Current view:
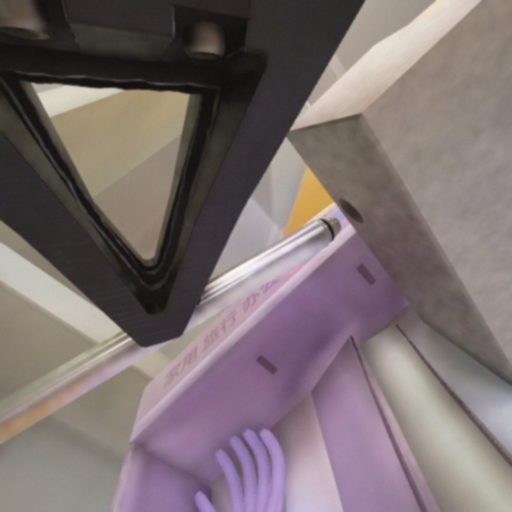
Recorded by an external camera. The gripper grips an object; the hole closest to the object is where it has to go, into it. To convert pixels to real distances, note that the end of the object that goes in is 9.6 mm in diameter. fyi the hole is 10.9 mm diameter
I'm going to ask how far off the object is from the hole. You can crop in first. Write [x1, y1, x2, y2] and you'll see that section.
[240, 160, 390, 310]
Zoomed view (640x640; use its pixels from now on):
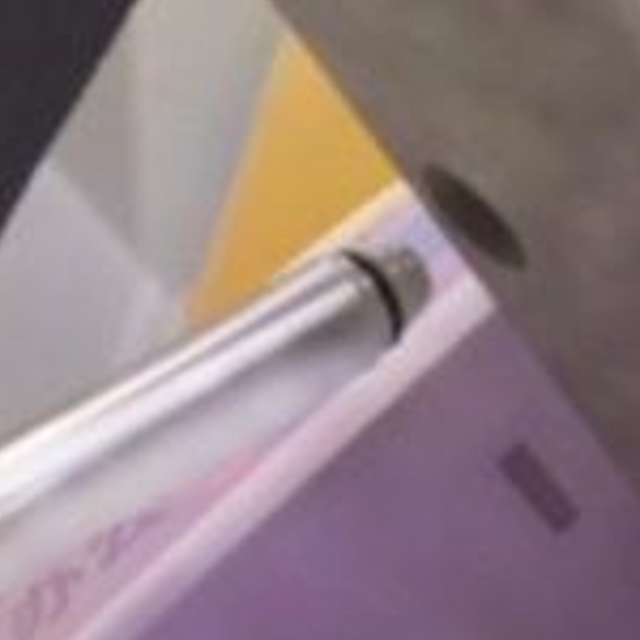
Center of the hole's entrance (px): [473, 218]
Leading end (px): [416, 269]
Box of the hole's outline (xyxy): [421, 164, 527, 270]
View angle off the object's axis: 61 degrees
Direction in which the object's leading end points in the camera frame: [0.85, -0.49, 0.21]
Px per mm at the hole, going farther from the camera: 3.6
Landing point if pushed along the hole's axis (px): [467, 222]
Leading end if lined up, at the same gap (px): [420, 265]

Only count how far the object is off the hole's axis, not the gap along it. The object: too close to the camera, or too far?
Too far

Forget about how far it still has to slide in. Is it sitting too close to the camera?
No

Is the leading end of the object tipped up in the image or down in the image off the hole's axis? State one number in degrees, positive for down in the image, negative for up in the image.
10

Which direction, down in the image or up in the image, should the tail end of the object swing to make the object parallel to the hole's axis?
Down

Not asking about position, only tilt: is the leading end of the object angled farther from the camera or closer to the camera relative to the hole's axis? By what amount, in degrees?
18 degrees farther

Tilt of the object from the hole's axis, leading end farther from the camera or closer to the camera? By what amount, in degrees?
18 degrees farther
